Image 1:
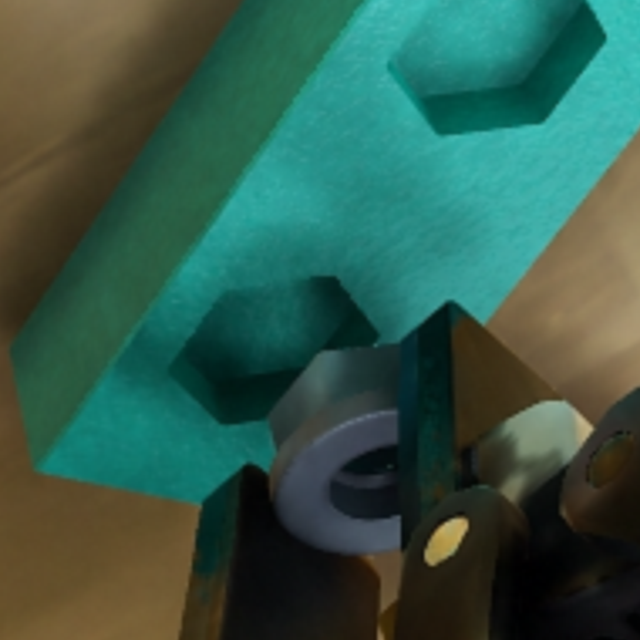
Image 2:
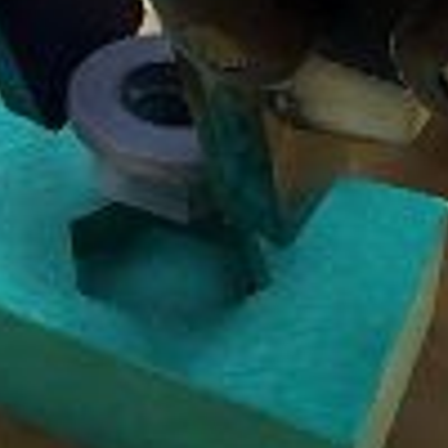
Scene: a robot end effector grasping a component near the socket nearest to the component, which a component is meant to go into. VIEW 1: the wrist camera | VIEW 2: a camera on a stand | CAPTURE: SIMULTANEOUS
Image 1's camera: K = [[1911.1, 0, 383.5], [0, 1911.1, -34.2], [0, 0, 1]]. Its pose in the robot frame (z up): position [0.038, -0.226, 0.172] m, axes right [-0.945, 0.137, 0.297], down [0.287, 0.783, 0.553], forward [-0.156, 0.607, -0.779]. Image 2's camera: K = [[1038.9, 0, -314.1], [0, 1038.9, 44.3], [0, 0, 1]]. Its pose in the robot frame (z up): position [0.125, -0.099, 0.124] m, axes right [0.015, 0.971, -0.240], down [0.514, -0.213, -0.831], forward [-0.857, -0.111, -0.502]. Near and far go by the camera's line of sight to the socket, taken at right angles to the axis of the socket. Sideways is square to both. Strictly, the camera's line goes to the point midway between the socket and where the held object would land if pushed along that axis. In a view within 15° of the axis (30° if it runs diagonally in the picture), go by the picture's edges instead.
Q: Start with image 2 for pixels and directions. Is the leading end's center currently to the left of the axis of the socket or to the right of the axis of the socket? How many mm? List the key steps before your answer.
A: Leading end at [169, 163], socket at [165, 253]
Gap along the axis ≈ 7.8 mm
Pushed straight in, it lands at [169, 209]
Its miss has a component of 4.8 px to the right
Scale that way ≈ 8.64 px/mm
Offset = 4.8 / 8.64 = 0.6 mm
=> Right, 0.6 mm

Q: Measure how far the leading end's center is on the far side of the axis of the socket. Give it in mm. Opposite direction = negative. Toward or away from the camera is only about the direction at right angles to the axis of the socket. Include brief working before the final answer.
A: Image 2: leading end at [169, 163], socket at [165, 253]
Image 1: leading end at [359, 401], socket at [275, 352]
Let g be the gap along the axis, d the offset away from image 2's camera, and s the offset to the right in image 2
s ≈ 0.6 mm
In image 2 it looks 11.2 mm out along the axis: 0.72 g + 0.7 d = 11.2
In image 1 it looks 7.1 mm across the axis (right is positive): 0.91 d - 0.42 s = 7.1
Solving: g = 7.7 mm, d = 8.1 mm
=> +8.1
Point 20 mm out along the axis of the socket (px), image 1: [322, 487]
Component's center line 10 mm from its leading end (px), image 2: [171, 104]
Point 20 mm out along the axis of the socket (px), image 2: [163, 126]
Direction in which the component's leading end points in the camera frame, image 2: [0.23, 0.79, 0.57]
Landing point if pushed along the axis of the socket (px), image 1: [340, 352]

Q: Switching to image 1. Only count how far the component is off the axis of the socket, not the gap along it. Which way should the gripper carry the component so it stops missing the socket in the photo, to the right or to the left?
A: It should carry it to the left.

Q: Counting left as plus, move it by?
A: 7.0 mm
